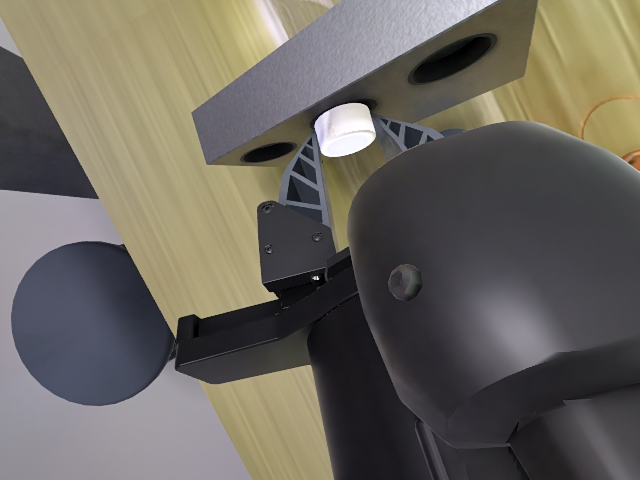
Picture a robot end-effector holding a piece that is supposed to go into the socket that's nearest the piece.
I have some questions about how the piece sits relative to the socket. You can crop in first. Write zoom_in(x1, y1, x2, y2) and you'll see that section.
zoom_in(260, 50, 390, 180)
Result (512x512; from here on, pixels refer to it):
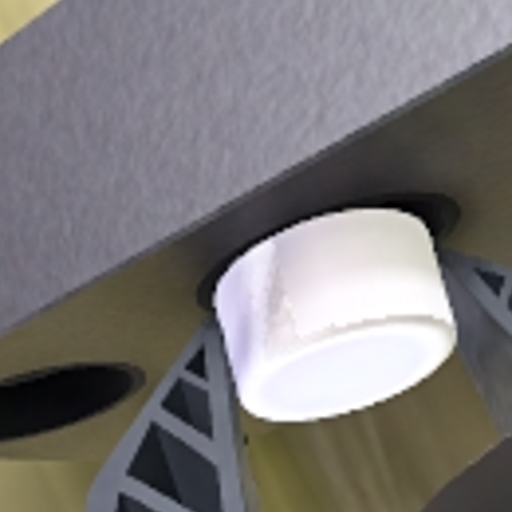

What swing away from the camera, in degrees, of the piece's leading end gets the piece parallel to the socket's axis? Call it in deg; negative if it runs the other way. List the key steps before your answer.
Leading end at [320, 269]
10 mm back along its center line: [340, 344]
If it were straight, that would be at [342, 347]
The difference has a component of 2.7 px towards the camera
At about 2.05 px/mm, that's 2.7 / 2.05 = 1.3 mm
Its rear end leans asin(1.3 / 10) = 7° that way, so its leading end points away from the camera
Answer: -7

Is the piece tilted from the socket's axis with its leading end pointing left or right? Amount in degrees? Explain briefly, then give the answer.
Leading end at [320, 269]
10 mm back along its center line: [340, 344]
If it were straight, that would be at [342, 347]
The difference has a component of 0.4 px left
At about 8.18 px/mm, that's 0.4 / 8.18 = 0.0 mm
Its rear end leans asin(0.0 / 10) = 0° that way
Answer: 0°

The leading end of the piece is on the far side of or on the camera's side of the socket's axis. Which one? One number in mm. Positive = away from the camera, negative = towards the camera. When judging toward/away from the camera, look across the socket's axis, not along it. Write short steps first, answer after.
Leading end at [320, 269], socket at [326, 260]
Gap along the axis ≈ 1.9 mm
Pushed straight in, it lands at [316, 254]
Its miss has a component of 8.5 px towards the camera
Scale that way ≈ 2.61 px/mm
Offset = 8.5 / 2.61 = 3.3 mm
Answer: -3.3

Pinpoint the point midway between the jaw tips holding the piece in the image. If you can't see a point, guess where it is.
[324, 295]

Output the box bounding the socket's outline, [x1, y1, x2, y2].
[210, 199, 445, 311]

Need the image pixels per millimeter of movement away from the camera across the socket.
2.6

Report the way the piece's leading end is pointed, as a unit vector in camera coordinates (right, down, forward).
[-0.24, -0.97, 0.09]

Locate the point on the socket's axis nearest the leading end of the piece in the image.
[330, 274]

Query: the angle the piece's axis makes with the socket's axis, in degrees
8°
